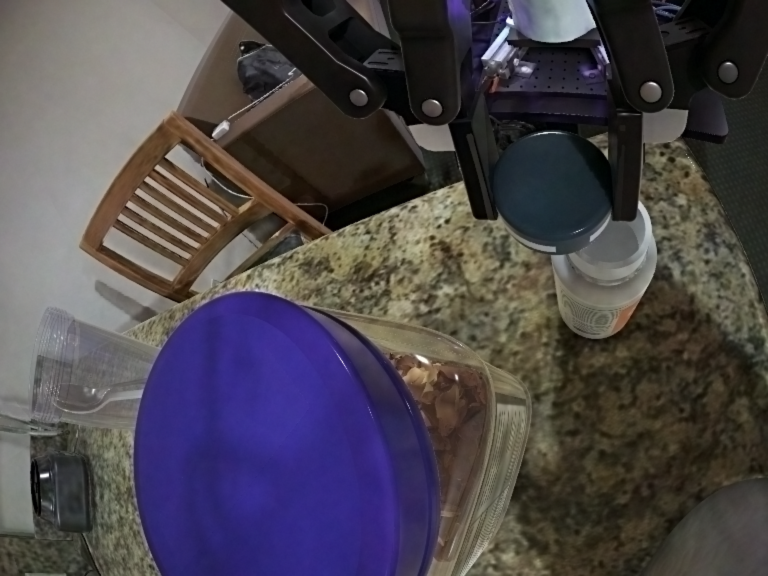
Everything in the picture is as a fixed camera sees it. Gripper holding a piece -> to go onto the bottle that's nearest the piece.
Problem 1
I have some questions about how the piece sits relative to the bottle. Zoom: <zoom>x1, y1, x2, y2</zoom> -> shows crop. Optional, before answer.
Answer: <zoom>430, 100, 720, 390</zoom>
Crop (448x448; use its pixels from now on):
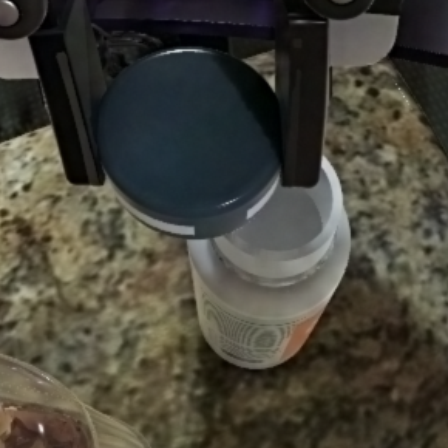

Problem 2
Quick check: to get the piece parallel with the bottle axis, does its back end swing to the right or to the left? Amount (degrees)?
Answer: left, 2 degrees

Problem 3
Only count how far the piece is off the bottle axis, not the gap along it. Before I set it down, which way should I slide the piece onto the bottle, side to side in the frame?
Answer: Right

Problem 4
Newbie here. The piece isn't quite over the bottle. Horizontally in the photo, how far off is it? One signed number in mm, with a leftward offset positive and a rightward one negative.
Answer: +19.5 mm
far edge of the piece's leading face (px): (192, 80)

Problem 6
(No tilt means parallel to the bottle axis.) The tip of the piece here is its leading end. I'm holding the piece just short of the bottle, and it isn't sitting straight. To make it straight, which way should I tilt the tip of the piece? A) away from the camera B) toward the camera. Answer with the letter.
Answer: B
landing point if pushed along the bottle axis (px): (200, 207)
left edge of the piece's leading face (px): (106, 154)
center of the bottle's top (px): (274, 193)
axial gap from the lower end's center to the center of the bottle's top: 25.3 mm
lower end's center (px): (192, 154)
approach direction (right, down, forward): [0.48, 0.31, 0.82]
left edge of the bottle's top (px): (205, 190)
